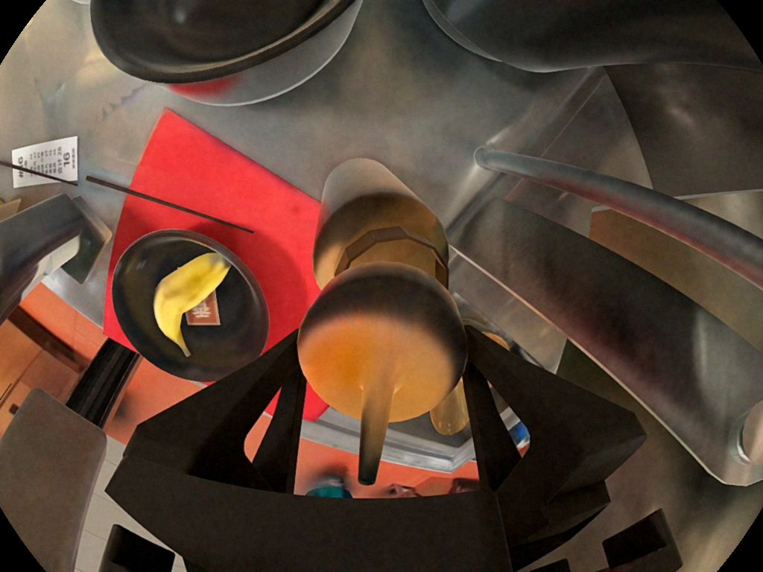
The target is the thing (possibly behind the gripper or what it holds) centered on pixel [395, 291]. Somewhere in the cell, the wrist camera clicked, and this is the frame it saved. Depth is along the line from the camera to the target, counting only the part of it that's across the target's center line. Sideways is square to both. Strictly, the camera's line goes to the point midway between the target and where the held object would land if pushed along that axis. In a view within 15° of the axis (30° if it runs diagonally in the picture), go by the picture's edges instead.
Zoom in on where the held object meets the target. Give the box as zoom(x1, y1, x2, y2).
zoom(180, 150, 570, 540)
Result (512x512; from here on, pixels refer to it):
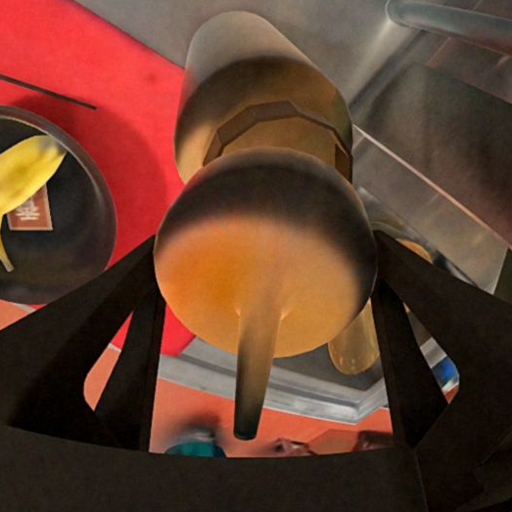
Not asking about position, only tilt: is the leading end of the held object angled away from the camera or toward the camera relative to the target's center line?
Away
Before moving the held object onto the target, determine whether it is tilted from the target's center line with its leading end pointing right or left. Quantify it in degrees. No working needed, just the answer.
8° right
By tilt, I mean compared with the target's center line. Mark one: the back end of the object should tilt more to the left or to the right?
right
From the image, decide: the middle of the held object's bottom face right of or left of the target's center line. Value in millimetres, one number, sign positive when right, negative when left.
-12
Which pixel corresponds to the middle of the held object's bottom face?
[269, 245]
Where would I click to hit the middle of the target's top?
[283, 186]
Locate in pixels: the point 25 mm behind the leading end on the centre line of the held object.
[269, 293]
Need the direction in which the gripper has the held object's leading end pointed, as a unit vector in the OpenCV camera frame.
[0.01, -0.33, 0.94]
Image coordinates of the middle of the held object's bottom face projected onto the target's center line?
[305, 229]
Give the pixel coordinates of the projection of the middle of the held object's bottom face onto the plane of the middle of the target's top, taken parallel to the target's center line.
[252, 199]
